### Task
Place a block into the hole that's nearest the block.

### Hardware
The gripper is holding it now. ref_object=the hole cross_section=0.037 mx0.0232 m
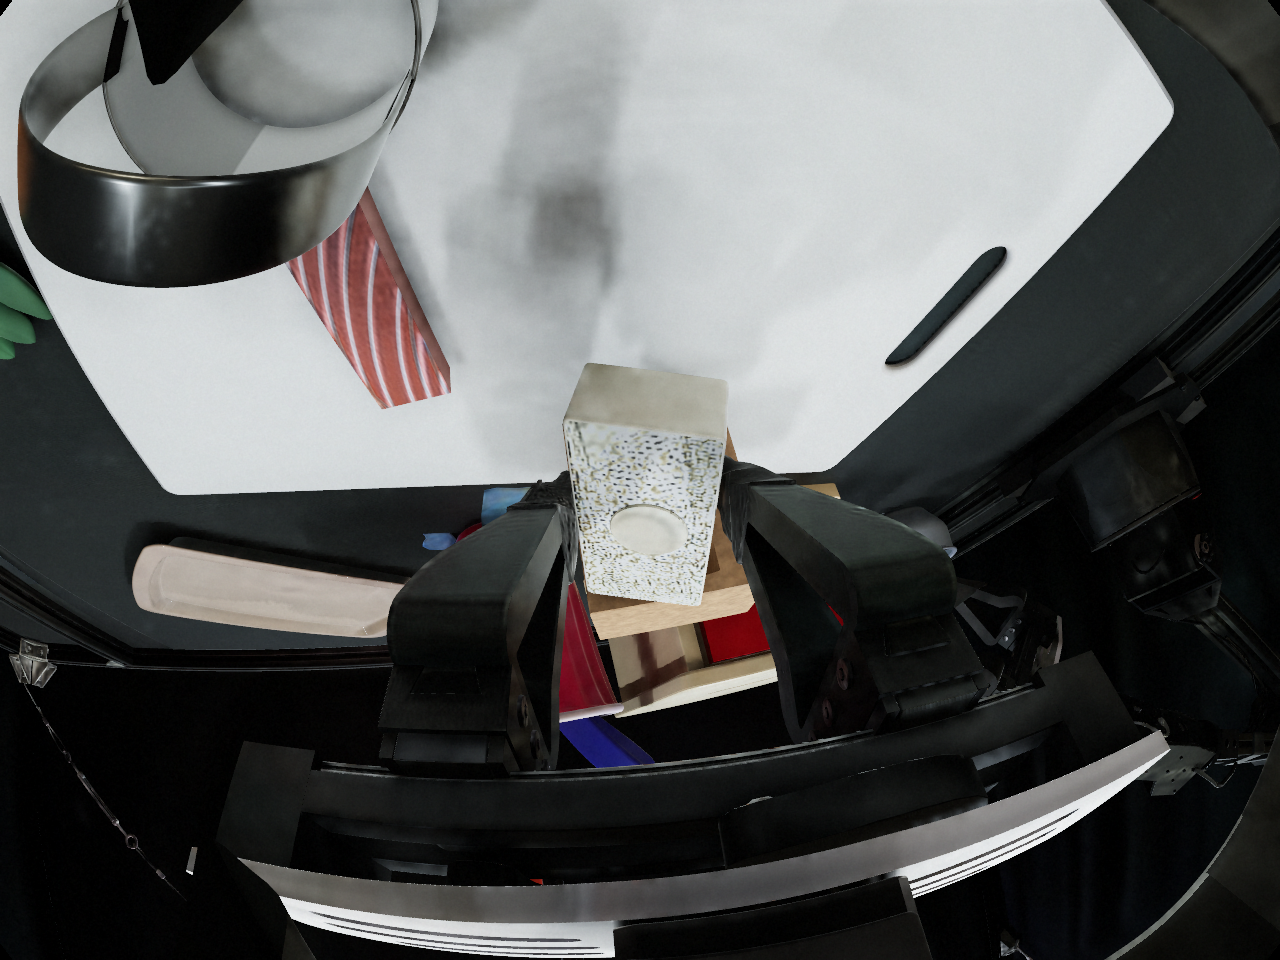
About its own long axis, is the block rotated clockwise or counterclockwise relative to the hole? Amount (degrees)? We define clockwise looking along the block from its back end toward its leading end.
Clockwise, 19.0°
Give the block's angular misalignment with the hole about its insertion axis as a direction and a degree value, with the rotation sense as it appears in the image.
clockwise 19.0 deg
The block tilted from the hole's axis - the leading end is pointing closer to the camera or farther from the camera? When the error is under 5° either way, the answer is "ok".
Closer
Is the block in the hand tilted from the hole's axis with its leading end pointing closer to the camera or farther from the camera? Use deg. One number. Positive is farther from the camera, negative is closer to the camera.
-15.7
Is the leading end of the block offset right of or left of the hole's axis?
Left
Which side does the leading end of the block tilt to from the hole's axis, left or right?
Right
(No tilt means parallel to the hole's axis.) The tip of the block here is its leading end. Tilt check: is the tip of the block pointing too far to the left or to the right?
right
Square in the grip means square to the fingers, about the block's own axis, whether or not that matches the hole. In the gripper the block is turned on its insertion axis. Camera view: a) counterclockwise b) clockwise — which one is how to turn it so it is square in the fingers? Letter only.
a
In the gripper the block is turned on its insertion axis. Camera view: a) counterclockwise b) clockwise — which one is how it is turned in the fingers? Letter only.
b
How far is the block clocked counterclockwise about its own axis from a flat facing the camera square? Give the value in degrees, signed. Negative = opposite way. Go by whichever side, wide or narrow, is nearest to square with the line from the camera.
-7.7
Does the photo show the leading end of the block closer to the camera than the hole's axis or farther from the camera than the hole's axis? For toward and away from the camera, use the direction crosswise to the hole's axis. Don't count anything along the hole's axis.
Closer
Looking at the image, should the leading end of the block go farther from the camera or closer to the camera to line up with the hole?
Farther
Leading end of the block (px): [648, 572]
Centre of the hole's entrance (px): [662, 551]
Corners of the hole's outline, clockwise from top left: [605, 530], [705, 512], [720, 572], [615, 591]
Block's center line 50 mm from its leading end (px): [649, 464]
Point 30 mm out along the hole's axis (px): [666, 518]
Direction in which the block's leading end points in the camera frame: [0.01, 0.68, 0.73]
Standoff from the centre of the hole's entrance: 11.2 mm
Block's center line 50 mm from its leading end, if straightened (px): [650, 510]
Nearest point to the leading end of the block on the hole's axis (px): [663, 540]
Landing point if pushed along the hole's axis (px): [647, 581]
